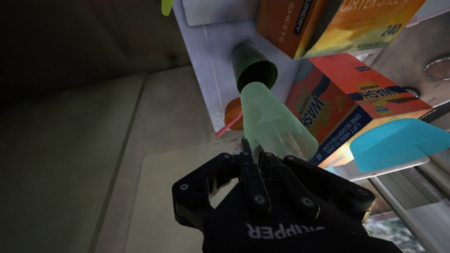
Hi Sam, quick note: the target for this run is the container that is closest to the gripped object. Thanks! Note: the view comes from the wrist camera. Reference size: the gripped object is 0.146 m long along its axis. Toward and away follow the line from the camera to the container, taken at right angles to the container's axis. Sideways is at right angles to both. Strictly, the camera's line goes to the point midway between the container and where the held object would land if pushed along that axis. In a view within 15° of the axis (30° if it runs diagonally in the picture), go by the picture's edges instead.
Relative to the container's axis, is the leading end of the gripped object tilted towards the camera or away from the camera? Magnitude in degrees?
Away, 12°

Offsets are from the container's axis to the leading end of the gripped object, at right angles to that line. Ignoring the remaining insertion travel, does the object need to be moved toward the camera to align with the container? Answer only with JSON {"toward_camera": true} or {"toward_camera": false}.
{"toward_camera": true}

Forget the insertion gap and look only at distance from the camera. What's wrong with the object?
Too far from the camera.

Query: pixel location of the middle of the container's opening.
[257, 81]

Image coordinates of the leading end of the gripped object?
[253, 94]

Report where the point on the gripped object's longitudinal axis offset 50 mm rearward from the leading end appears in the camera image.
[260, 109]

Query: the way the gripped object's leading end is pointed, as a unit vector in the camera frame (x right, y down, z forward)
[-0.07, -0.67, 0.74]

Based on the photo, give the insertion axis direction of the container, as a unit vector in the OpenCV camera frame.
[-0.18, -0.78, 0.60]

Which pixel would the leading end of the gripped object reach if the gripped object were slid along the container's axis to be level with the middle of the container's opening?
[252, 91]

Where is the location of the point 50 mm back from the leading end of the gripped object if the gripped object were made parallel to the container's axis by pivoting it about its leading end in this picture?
[262, 112]
